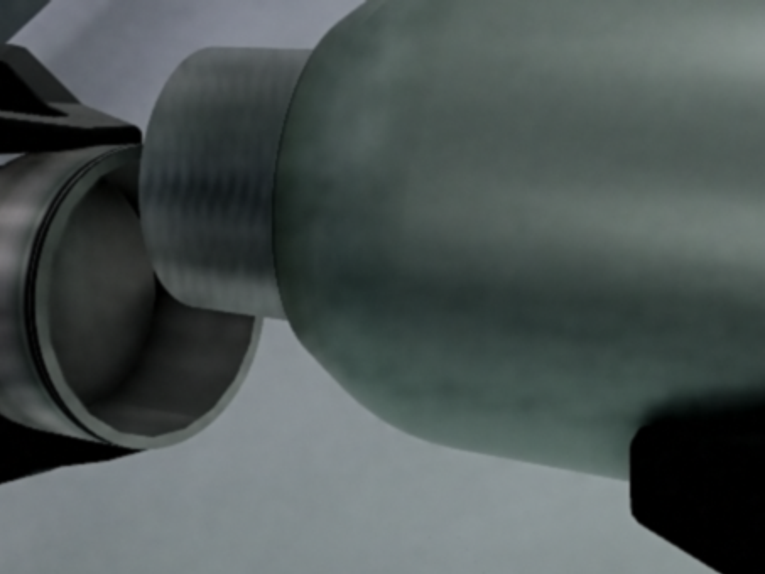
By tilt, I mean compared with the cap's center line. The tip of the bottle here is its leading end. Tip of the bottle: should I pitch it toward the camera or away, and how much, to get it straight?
Away, 15.0°
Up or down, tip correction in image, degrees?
Down 4.0°
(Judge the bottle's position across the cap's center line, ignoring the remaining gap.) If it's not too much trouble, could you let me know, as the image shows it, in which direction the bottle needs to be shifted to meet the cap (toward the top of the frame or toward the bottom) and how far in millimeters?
Toward the bottom of the frame, 19.9 mm
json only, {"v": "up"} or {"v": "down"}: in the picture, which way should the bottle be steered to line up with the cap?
{"v": "down"}
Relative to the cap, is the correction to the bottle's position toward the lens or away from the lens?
Toward the lens
